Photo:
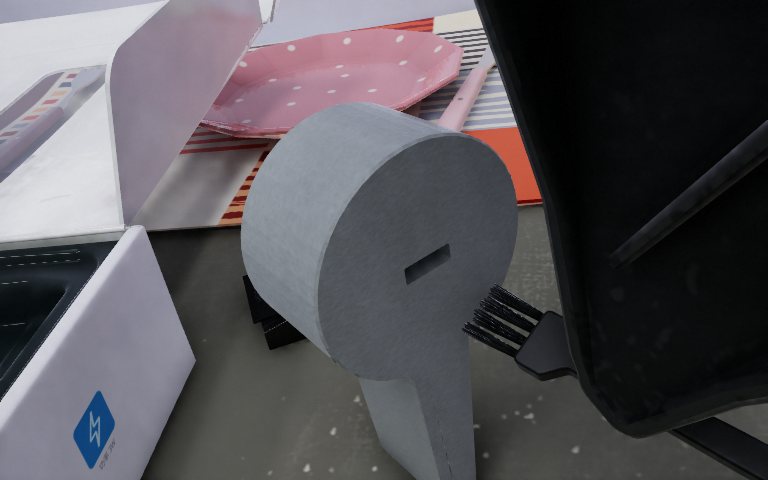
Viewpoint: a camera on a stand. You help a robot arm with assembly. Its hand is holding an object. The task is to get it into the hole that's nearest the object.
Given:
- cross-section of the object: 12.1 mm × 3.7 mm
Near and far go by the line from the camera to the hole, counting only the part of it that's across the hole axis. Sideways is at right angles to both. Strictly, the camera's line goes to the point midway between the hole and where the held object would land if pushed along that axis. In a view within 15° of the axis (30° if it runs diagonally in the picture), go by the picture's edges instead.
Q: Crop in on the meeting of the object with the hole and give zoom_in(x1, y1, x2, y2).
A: zoom_in(310, 150, 610, 450)
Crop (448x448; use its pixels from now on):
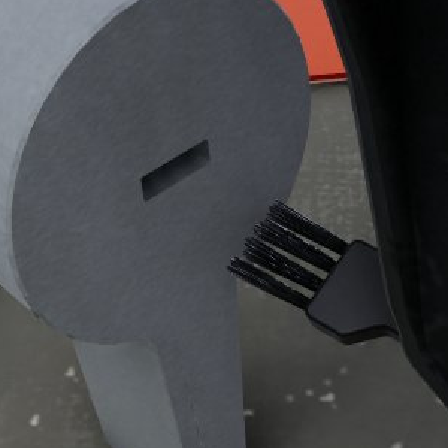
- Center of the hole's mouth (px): (176, 170)
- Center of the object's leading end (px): (250, 235)
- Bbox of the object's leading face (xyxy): [222, 197, 276, 271]
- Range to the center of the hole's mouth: 14.5 cm
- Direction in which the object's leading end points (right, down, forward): [-0.70, -0.37, 0.61]
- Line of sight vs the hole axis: 49°
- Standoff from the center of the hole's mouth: 16.6 mm
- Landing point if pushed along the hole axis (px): (168, 186)
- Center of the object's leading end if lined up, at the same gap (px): (258, 216)
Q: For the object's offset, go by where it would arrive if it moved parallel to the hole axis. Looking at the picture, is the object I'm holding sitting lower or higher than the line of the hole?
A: lower
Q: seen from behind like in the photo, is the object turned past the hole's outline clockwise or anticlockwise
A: anticlockwise
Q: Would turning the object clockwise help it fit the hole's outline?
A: Yes.
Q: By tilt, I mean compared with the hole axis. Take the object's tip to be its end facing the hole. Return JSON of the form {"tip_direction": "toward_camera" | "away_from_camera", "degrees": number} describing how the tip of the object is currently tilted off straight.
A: {"tip_direction": "toward_camera", "degrees": 8}
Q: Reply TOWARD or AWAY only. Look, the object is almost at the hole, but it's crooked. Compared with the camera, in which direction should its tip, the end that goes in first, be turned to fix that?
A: AWAY
